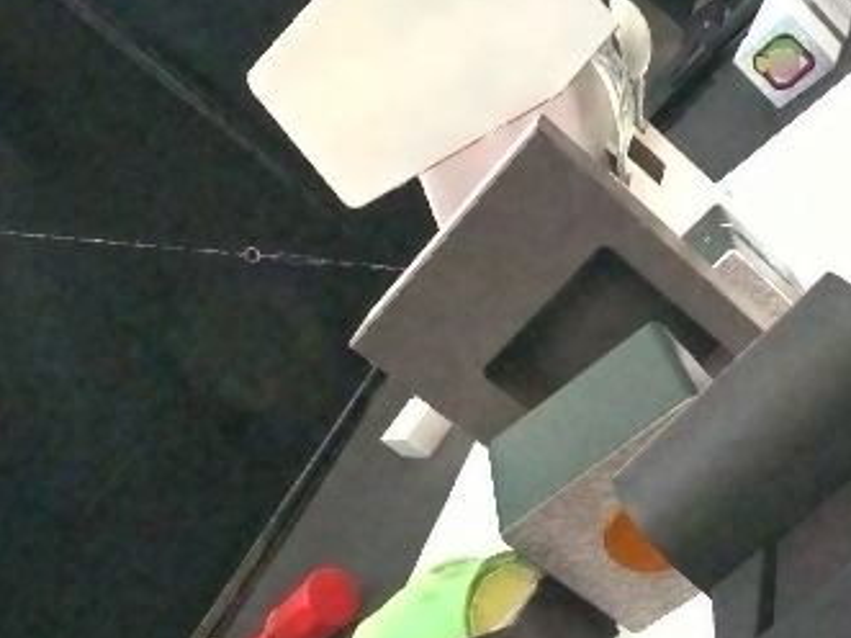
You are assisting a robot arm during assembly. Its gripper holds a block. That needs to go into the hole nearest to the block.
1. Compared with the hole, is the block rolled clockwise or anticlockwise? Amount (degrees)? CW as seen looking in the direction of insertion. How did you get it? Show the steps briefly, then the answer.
Across its leading end, its midline runs from (548, 494) to (711, 376)
Matched to the hole, that would run from (559, 501) to (701, 367)
So it's rolled about 9° clockwise
Answer: 9° clockwise
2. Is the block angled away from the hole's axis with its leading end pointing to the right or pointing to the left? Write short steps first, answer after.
Leading end at (627, 437)
10 mm back along its center line: (642, 476)
If it were straight, that would be at (630, 469)
The difference has a component of 11.5 px to the right
At about 6.07 px/mm, that's 11.5 / 6.07 = 1.9 mm
Its back end leans asin(1.9 / 10) = 11° that way, so its leading end points to the left
Answer: Left
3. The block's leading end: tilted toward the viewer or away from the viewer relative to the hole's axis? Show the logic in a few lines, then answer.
Leading end at (627, 437)
10 mm back along its center line: (642, 476)
If it were straight, that would be at (630, 469)
The difference has a component of 9.3 px away from the viewer
At about 5.12 px/mm, that's 9.3 / 5.12 = 1.8 mm
Its back end leans asin(1.8 / 10) = 10° that way, so its leading end points toward the viewer
Answer: Toward
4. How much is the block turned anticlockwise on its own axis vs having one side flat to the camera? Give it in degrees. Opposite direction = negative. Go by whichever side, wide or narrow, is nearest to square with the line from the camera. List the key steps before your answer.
Across its leading end, its midline runs from (548, 494) to (711, 376)
Square to the camera, that would run from (531, 474) to (724, 400)
So it's rolled about 20° anticlockwise
Answer: 20
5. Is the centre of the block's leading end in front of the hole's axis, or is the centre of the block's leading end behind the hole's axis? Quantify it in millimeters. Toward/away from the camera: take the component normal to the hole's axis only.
1.2 mm behind
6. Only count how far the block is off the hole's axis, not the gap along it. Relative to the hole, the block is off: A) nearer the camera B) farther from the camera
B
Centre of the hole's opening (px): (609, 367)
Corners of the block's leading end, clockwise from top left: (481, 442), (653, 312), (762, 432), (606, 540)
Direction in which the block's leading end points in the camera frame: [-0.19, -0.52, 0.83]
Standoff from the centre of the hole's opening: 25.9 mm
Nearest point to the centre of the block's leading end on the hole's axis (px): (613, 432)
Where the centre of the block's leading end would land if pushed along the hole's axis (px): (621, 371)
